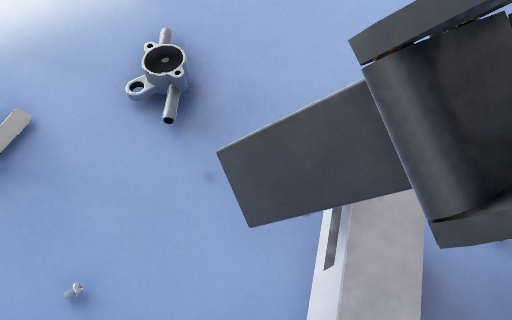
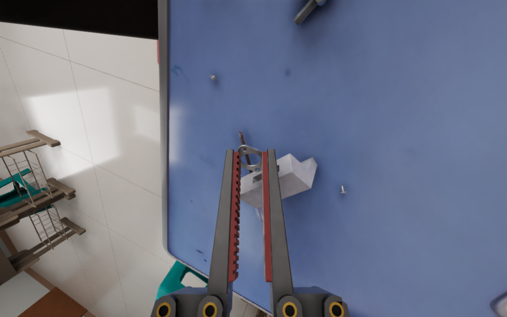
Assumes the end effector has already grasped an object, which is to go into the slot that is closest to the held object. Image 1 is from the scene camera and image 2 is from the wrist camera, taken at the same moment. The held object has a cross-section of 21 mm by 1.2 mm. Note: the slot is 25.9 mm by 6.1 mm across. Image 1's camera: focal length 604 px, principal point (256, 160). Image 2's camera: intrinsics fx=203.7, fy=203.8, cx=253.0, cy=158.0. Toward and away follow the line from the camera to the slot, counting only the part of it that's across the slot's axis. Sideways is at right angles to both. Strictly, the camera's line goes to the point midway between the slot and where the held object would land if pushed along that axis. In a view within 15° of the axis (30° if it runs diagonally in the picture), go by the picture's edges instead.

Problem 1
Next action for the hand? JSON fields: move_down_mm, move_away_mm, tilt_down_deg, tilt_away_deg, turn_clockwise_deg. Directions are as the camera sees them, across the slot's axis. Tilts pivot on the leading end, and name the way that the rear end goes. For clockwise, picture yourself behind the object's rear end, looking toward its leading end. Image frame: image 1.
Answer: {"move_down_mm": 1.8, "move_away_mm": 1.4, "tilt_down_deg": 19, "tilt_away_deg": -8, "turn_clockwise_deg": 1}
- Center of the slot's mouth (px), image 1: (334, 228)
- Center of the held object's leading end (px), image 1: (314, 213)
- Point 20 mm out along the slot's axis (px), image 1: (274, 202)
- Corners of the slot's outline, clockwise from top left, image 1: (334, 195), (344, 187), (334, 264), (323, 271)
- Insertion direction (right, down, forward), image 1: [0.89, 0.39, 0.25]
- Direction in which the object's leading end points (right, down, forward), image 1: [0.74, 0.67, 0.09]
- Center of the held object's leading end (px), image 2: (259, 171)
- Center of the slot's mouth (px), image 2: (265, 174)
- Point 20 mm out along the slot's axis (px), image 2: (247, 161)
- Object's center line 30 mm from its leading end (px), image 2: (241, 145)
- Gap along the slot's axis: 8 mm
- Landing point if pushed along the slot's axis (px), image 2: (266, 176)
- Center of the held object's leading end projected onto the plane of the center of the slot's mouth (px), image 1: (338, 223)
